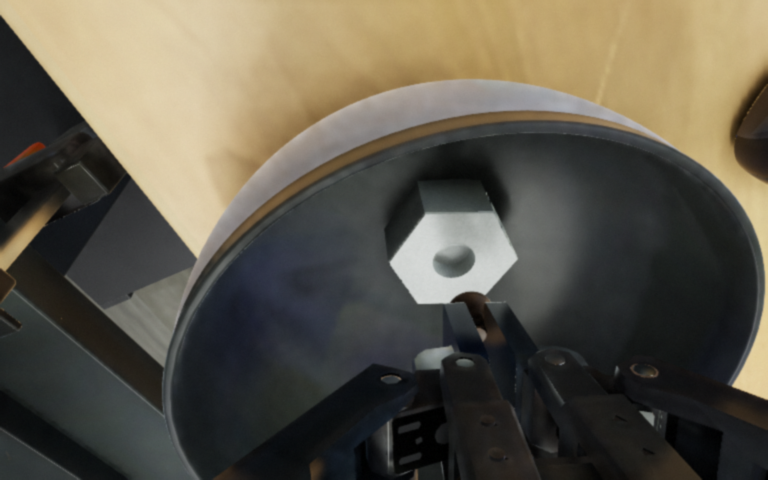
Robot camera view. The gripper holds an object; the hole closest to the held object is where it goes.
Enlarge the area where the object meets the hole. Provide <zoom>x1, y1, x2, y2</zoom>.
<zoom>390, 240, 520, 370</zoom>
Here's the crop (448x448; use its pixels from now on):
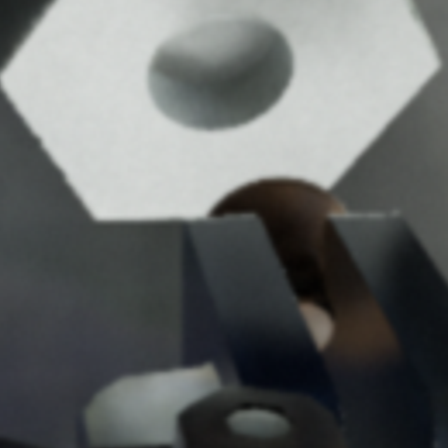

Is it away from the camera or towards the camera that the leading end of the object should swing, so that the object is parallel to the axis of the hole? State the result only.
towards

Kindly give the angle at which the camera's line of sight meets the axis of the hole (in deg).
39

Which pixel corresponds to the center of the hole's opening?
(220, 73)

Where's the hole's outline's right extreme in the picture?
(292, 52)

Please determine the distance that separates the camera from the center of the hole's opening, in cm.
19.5 cm

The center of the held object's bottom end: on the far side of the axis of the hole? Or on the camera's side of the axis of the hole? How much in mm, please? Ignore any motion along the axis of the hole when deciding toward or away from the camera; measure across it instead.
3.6 mm to the far side

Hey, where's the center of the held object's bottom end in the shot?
(273, 237)

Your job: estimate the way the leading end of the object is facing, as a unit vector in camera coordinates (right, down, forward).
[-0.02, -0.50, 0.87]
